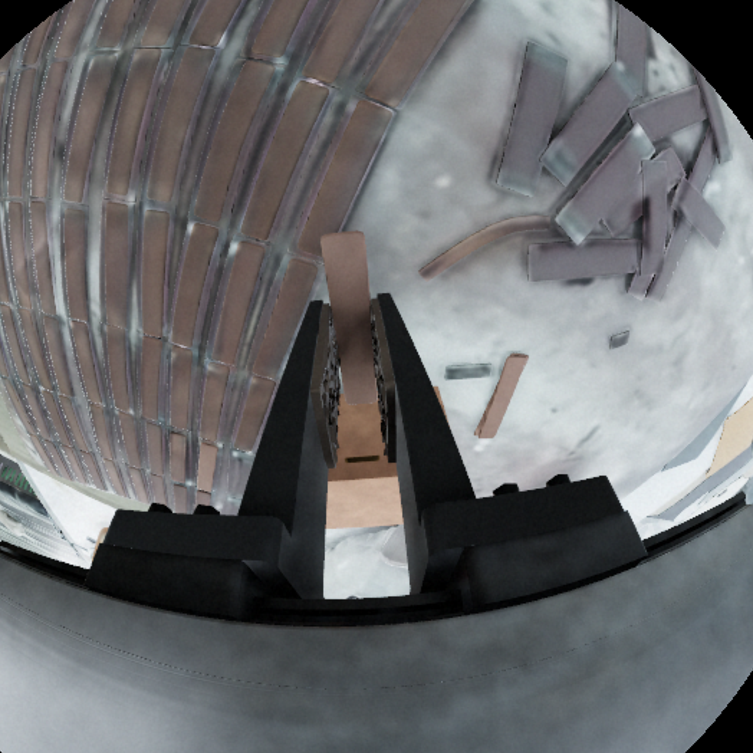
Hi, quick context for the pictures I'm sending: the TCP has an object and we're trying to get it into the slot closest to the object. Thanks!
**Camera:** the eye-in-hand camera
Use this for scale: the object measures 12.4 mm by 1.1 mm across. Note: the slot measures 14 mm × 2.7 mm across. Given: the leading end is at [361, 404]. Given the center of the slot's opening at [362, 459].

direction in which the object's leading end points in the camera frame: [0.11, 0.71, 0.69]
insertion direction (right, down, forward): [0.12, 0.71, 0.70]
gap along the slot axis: 30 mm
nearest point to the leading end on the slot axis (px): [356, 411]
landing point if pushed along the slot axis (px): [366, 451]
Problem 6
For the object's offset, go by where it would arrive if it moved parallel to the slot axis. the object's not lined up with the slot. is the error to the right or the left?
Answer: to the right
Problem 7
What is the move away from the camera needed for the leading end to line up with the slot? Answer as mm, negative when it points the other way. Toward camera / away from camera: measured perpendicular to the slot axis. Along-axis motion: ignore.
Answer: -4
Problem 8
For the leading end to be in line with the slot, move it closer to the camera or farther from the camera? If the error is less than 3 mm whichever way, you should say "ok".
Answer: closer
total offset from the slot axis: 4 mm
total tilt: 0 degrees
